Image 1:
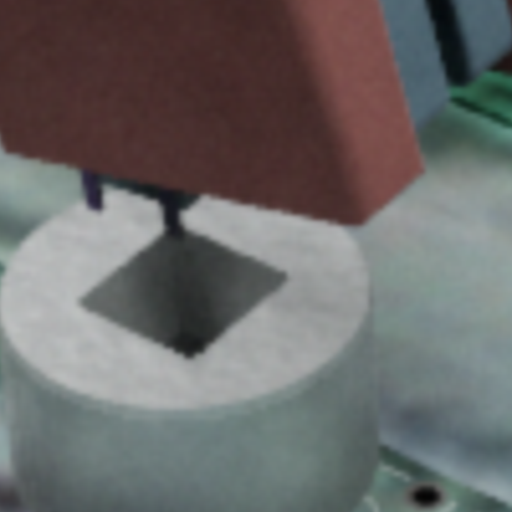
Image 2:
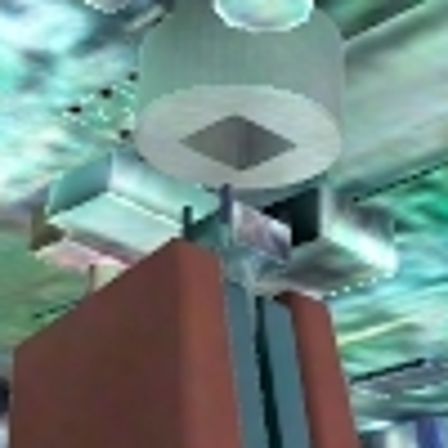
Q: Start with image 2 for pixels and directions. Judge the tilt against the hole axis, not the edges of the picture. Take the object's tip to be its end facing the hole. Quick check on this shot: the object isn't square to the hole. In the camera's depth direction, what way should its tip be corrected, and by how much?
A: Toward the camera, 5°
